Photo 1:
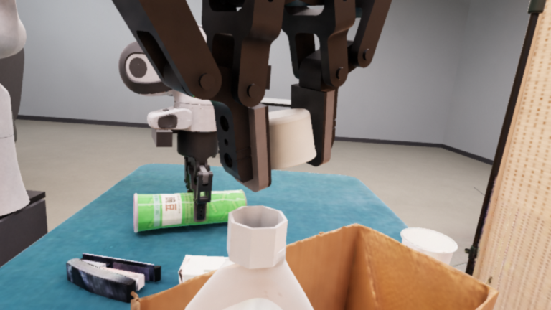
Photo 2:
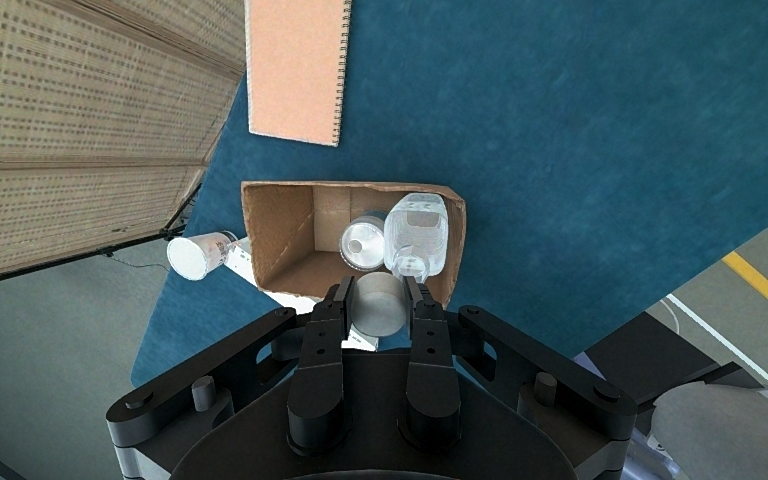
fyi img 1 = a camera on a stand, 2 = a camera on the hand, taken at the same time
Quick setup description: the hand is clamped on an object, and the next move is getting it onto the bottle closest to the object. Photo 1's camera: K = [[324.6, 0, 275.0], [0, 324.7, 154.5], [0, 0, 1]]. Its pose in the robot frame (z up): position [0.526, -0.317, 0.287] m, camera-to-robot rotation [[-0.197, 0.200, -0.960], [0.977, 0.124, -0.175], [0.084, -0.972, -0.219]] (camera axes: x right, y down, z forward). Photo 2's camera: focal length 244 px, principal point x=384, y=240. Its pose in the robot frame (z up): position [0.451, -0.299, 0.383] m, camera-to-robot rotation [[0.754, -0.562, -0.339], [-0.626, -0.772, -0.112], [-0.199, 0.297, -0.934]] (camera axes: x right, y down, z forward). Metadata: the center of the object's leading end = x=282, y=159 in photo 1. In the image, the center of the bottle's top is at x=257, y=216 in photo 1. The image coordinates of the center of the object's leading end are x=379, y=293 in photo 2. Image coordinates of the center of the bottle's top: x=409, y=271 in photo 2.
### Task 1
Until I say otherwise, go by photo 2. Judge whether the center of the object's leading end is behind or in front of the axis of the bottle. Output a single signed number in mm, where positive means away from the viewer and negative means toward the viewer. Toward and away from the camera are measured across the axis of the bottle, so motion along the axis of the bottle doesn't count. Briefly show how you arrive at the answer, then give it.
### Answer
Photo 2: leading end at x=379, y=293, bottle at x=409, y=271
Photo 1: leading end at x=282, y=159, bottle at x=257, y=216
Let g be the gap along the axis, d the offset away from photo 2's camera, and s the offset to the right in photo 2
s ≈ -14.3 mm
In photo 2 it looks 18.0 mm out along the axis: 0.43 g + 0.9 d + 0.09 s = 18.0
In photo 1 it looks 27.1 mm out along the axis: 0.92 g + 0.37 d - 0.15 s = 27.1
Solving: g = 22.9 mm, d = 10.5 mm
Final answer: +10.5

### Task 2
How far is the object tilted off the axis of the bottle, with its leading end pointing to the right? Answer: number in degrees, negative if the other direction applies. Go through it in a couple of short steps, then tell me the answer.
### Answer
Leading end at x=379, y=293
20 mm back along its center line: x=378, y=316
If it were straight, that would be at x=371, y=312
The difference has a component of 8.6 px to the right
At about 1.83 px/mm, that's 8.6 / 1.83 = 4.7 mm
Its rear end leans asin(4.7 / 20) = 14° that way, so its leading end points to the left
Final answer: -14

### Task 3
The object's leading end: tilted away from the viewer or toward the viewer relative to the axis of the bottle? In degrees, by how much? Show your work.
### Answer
Leading end at x=379, y=293
20 mm back along its center line: x=378, y=316
If it were straight, that would be at x=371, y=312
The difference has a component of 2.3 px away from the viewer
At about 1.53 px/mm, that's 2.3 / 1.53 = 1.5 mm
Its rear end leans asin(1.5 / 20) = 4° that way, so its leading end points toward the viewer
Final answer: 4° toward
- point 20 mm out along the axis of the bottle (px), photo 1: x=261, y=172
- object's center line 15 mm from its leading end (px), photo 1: x=277, y=128
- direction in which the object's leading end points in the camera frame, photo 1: [0.16, 0.96, 0.24]
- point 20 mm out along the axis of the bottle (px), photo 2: x=406, y=285
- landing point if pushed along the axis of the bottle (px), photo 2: x=386, y=277
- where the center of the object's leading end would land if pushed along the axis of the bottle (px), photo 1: x=278, y=205
